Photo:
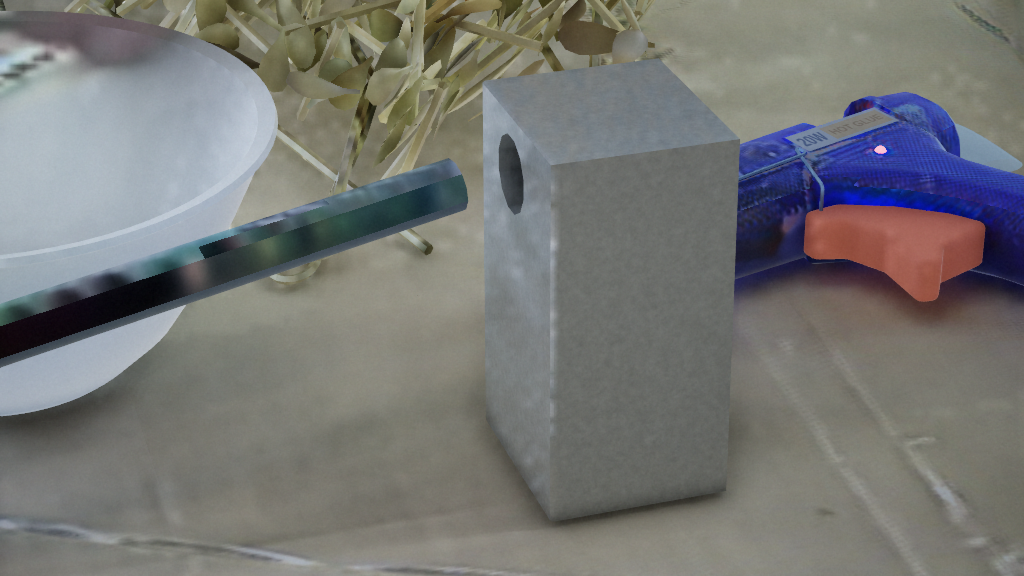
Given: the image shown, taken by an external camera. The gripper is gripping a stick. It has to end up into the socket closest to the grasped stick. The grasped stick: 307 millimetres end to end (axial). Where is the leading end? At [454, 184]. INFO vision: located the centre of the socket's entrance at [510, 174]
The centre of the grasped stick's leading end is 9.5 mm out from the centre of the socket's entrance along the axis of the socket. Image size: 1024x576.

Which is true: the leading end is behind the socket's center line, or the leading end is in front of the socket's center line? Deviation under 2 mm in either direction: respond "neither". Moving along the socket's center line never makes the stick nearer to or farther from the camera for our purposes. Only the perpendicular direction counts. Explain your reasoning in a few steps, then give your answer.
Leading end at [454, 184], socket at [510, 174]
Gap along the axis ≈ 9.5 mm
Pushed straight in, it lands at [504, 177]
Its miss has a component of 7.3 px away from the viewer
Scale that way ≈ 1.51 px/mm
Offset = 7.3 / 1.51 = 4.8 mm
=> Behind
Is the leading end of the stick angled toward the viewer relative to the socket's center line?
No
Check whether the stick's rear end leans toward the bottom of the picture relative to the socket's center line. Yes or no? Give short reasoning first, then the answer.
Leading end at [454, 184]
50 mm back along its center line: [206, 267]
If it were straight, that would be at [188, 221]
The difference has a component of 47.1 px toward the bottom of the picture
At about 5.6 px/mm, that's 47.1 / 5.6 = 8.4 mm
Its rear end leans asin(8.4 / 50) = 10° that way, so its leading end points toward the top of the picture
=> Yes
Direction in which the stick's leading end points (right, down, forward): [0.87, -0.31, 0.38]
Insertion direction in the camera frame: [0.95, -0.14, 0.27]
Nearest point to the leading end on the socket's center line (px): [461, 181]
